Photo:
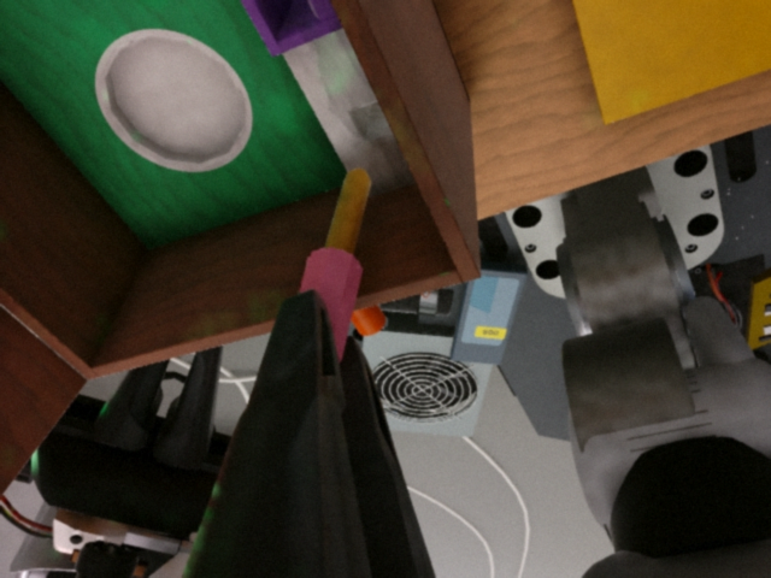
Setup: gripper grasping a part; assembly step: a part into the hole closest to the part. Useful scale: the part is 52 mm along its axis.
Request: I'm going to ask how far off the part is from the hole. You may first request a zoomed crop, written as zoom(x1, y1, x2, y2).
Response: zoom(220, 50, 440, 270)
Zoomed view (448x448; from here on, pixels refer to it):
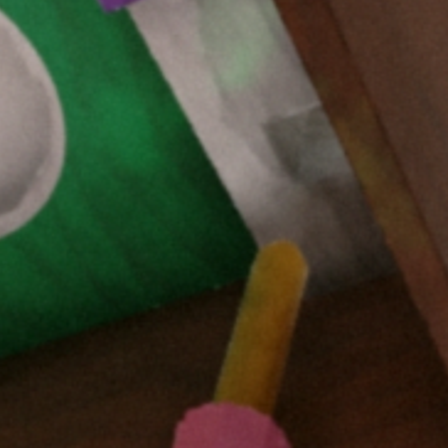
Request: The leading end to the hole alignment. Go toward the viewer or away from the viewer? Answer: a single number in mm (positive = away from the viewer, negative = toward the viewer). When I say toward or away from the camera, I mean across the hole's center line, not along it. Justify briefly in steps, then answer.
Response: Leading end at (285, 249), hole at (312, 143)
Gap along the axis ≈ 7.8 mm
Pushed straight in, it lands at (291, 212)
Its miss has a component of 71.6 px away from the viewer
Scale that way ≈ 7.51 px/mm
Offset = 71.6 / 7.51 = 9.5 mm
So: -9.5
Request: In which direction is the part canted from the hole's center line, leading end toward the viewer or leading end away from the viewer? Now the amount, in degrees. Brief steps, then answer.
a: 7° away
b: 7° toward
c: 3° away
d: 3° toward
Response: Leading end at (285, 249)
30 mm back along its center line: (232, 445)
If it were straight, that would be at (258, 422)
The difference has a component of 28.9 px away from the viewer
At about 7.41 px/mm, that's 28.9 / 7.41 = 3.9 mm
Its rear end leans asin(3.9 / 30) = 7° that way, so its leading end points toward the viewer
So: b
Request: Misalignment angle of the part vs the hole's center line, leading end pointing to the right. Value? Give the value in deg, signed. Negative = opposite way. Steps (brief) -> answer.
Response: Leading end at (285, 249)
30 mm back along its center line: (232, 445)
If it were straight, that would be at (258, 422)
The difference has a component of 22.0 px to the left
At about 10.07 px/mm, that's 22.0 / 10.07 = 2.2 mm
Its rear end leans asin(2.2 / 30) = 4° that way, so its leading end points to the right
So: 4
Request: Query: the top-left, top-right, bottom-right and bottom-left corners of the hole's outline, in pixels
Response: (264, 124), (331, 99), (359, 161), (294, 184)
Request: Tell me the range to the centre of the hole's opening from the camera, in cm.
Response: 15.6 cm
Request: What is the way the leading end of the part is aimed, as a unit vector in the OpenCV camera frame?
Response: [0.15, -0.77, 0.62]
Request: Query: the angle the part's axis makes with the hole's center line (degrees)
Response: 9°
